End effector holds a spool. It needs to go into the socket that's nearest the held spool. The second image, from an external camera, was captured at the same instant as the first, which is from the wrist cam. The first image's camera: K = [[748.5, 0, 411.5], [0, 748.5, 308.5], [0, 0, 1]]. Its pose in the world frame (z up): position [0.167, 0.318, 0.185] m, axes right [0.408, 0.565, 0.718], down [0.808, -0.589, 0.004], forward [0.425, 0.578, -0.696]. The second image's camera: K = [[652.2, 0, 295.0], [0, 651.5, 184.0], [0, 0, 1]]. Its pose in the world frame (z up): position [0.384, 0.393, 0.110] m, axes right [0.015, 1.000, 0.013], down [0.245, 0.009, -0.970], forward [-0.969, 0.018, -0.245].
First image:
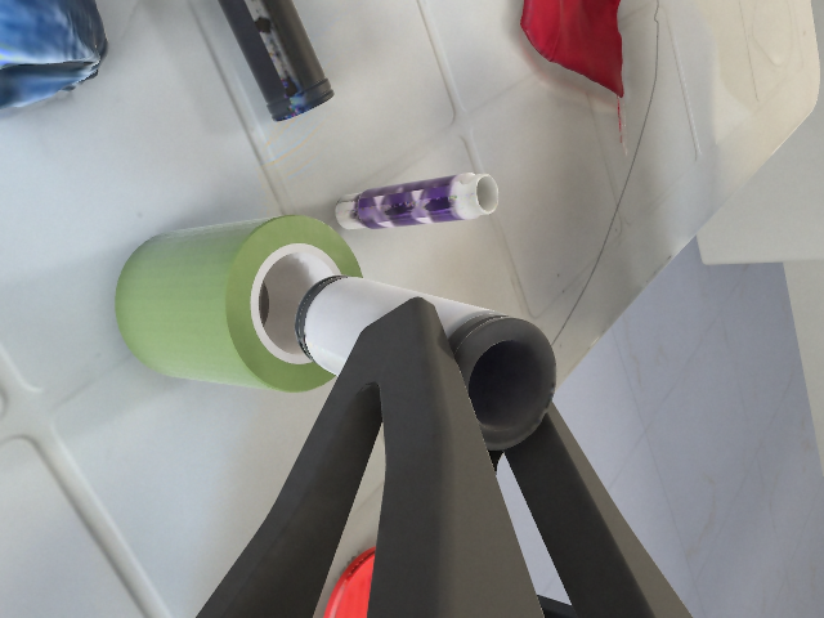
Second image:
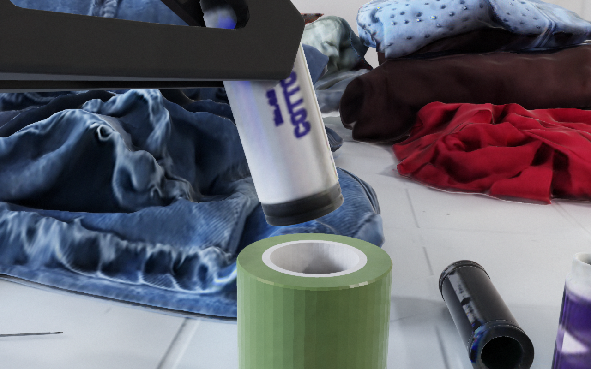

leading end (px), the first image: (337, 321)
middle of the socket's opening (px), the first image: (301, 303)
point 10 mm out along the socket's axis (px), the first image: (330, 303)
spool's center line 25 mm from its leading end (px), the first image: (397, 343)
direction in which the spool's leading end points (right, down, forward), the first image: [-0.52, -0.15, 0.84]
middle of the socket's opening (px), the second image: (314, 257)
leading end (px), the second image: (305, 211)
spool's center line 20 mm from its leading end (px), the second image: (282, 133)
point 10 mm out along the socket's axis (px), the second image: (315, 219)
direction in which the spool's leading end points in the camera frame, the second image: [0.27, 0.94, 0.21]
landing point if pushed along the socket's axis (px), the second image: (304, 260)
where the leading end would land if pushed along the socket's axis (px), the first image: (299, 320)
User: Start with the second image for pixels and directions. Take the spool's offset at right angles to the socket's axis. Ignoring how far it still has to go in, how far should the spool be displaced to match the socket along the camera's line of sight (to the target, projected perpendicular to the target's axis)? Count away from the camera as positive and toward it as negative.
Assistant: +2.8 mm
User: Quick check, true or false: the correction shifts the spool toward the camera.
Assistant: False
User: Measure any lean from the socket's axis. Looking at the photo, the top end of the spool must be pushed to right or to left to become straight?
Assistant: right
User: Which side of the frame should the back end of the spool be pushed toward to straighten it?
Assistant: Right
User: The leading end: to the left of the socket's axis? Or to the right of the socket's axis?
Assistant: left
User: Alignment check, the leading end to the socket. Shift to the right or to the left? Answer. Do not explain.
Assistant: right
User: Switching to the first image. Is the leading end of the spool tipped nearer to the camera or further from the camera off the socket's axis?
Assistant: further
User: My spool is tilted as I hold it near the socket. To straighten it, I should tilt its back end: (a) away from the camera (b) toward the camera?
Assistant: a
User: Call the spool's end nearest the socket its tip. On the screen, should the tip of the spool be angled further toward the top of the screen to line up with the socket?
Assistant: No
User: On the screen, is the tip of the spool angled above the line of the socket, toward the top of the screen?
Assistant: Yes
